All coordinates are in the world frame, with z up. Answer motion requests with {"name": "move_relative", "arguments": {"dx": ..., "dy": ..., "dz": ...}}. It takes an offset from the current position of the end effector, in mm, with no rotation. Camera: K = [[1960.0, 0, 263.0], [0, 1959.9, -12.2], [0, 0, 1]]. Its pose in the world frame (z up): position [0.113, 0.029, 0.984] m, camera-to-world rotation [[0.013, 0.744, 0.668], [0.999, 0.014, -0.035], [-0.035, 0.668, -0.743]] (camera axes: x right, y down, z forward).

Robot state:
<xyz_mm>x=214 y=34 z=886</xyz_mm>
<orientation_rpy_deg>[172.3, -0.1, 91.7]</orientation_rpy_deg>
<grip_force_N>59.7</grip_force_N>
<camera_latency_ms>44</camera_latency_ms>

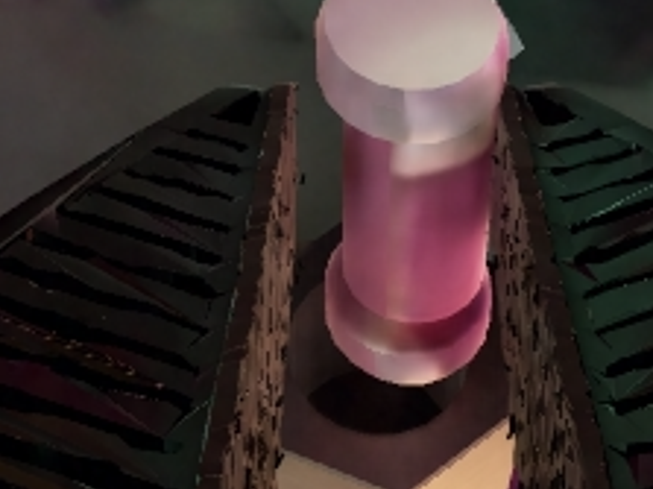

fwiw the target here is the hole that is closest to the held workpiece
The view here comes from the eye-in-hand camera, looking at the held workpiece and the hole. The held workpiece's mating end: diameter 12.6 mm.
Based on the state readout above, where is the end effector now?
x=214 y=34 z=886
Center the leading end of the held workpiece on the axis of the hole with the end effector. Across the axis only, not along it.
{"name": "move_relative", "arguments": {"dx": 0, "dy": -2, "dz": 2}}
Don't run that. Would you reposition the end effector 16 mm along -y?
{"name": "move_relative", "arguments": {"dx": 0, "dy": -16, "dz": 0}}
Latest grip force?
59.7 N
